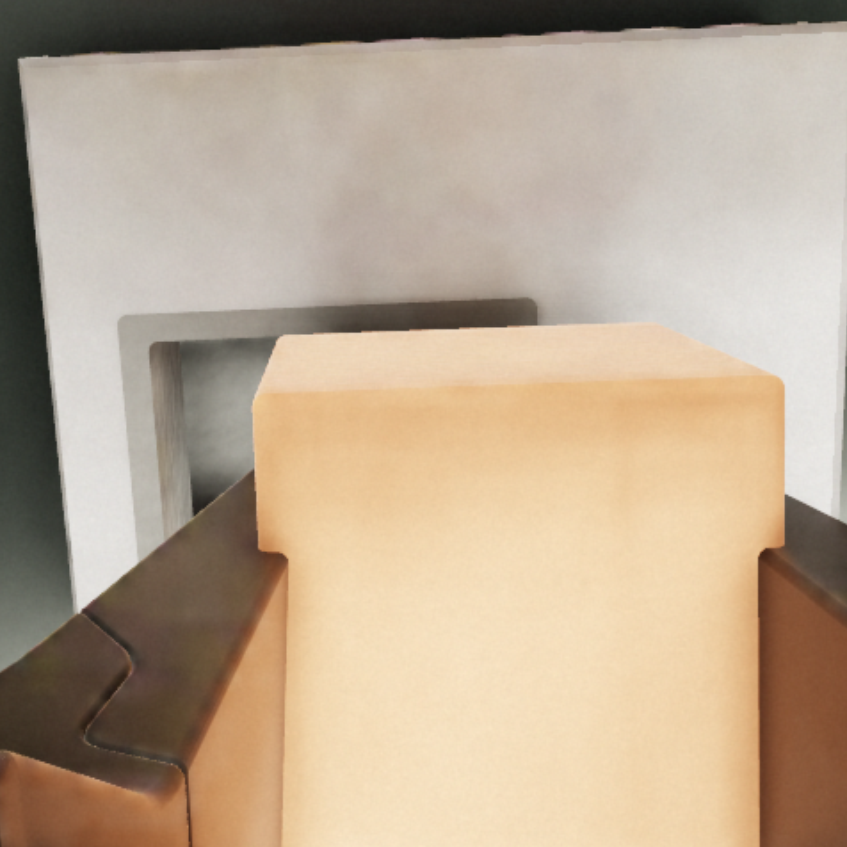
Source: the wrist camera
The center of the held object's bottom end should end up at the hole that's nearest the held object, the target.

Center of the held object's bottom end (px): [473, 513]
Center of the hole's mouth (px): [337, 504]
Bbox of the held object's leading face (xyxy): [276, 320, 663, 701]
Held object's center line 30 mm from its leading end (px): [516, 619]
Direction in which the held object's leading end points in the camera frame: [-0.02, -0.12, 0.99]
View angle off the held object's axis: 15 degrees
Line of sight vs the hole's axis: 20 degrees
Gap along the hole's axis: 11.6 mm
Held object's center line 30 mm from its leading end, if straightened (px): [509, 665]
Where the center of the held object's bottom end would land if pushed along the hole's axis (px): [463, 473]
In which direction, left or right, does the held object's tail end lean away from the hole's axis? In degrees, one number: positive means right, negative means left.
+1
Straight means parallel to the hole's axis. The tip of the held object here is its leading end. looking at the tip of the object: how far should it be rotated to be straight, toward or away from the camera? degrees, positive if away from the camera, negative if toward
-6°
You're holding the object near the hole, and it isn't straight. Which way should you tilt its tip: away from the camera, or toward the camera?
toward
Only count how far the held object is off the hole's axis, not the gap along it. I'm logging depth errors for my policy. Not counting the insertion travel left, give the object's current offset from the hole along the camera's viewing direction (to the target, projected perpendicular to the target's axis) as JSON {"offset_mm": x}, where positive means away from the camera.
{"offset_mm": -2.1}
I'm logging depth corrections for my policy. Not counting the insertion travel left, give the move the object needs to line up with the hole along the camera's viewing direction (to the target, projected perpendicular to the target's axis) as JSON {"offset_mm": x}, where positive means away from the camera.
{"offset_mm": 2.1}
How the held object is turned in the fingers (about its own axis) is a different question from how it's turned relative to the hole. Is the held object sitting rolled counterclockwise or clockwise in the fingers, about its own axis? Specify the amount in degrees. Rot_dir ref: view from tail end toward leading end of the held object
Counterclockwise, 2 degrees
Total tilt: 7 degrees
